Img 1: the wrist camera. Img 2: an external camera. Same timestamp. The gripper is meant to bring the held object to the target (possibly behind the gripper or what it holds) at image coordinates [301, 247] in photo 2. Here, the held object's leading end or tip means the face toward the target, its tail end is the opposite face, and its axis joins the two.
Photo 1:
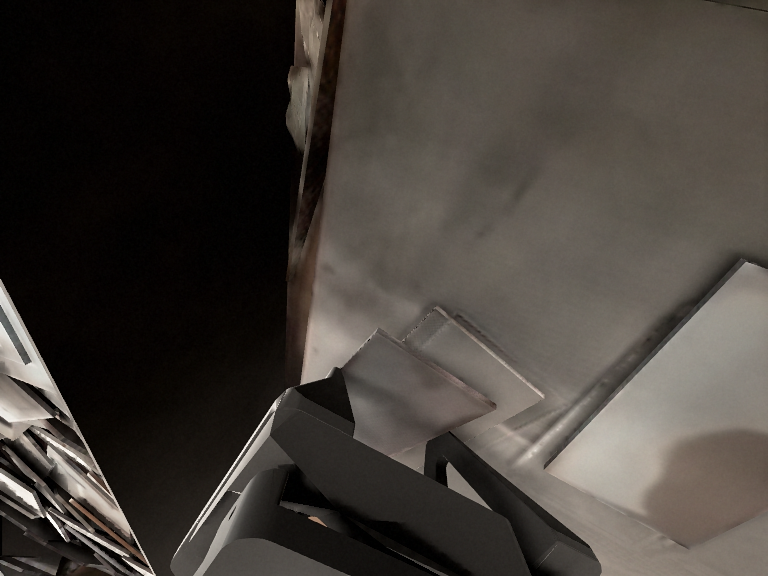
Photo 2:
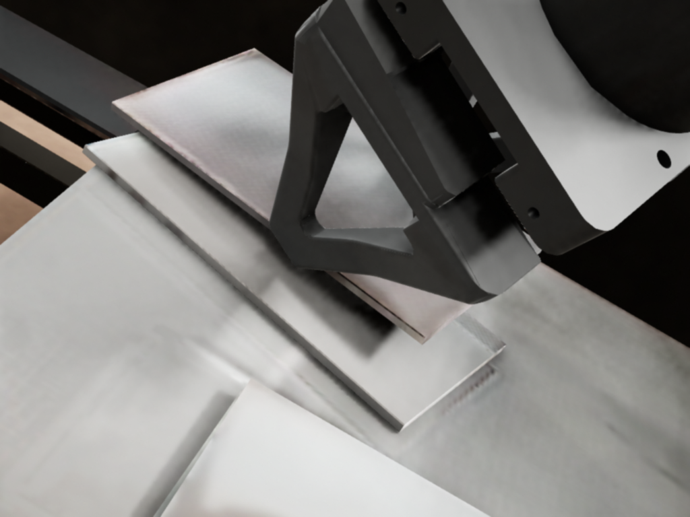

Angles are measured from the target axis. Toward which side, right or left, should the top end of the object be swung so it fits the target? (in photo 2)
right
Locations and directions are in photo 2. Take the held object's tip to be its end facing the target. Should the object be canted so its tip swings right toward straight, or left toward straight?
Left
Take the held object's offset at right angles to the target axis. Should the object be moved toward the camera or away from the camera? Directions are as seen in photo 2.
toward the camera
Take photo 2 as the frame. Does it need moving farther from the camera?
No.
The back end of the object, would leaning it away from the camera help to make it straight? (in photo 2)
Yes
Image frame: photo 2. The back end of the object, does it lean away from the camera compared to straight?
No
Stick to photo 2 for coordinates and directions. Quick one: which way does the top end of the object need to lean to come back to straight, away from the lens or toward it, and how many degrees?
Away from the lens, 9°
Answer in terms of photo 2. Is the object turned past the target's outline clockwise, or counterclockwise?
clockwise
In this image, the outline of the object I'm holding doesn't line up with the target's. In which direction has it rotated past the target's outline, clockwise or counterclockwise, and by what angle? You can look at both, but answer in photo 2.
Clockwise, 2°.
